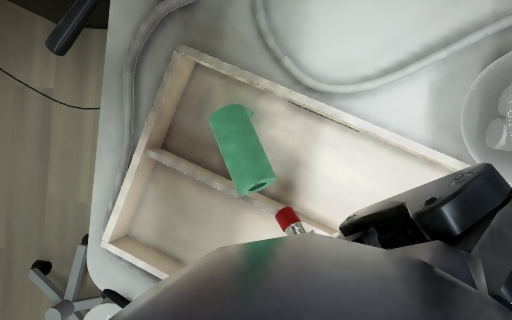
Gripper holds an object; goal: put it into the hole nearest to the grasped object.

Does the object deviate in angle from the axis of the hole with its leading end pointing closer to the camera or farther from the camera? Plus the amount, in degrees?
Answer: 15° farther
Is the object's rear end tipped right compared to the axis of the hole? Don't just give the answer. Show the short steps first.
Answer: Leading end at [282, 210]
10 mm back along its center line: [291, 224]
If it were straight, that would be at [289, 226]
The difference has a component of 2.4 px right
At about 1.74 px/mm, that's 2.4 / 1.74 = 1.4 mm
Its rear end leans asin(1.4 / 10) = 8° that way, so its leading end points left
Answer: Yes
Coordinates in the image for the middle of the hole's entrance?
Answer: [257, 186]
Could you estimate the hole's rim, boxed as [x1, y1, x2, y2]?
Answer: [248, 182, 266, 191]
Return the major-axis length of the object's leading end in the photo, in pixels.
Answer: 20
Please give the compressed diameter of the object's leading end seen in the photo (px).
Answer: 7
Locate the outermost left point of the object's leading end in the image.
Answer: [273, 215]
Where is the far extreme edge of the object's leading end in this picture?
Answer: [283, 213]
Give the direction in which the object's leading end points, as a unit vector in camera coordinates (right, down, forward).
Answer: [-0.47, -0.72, 0.52]
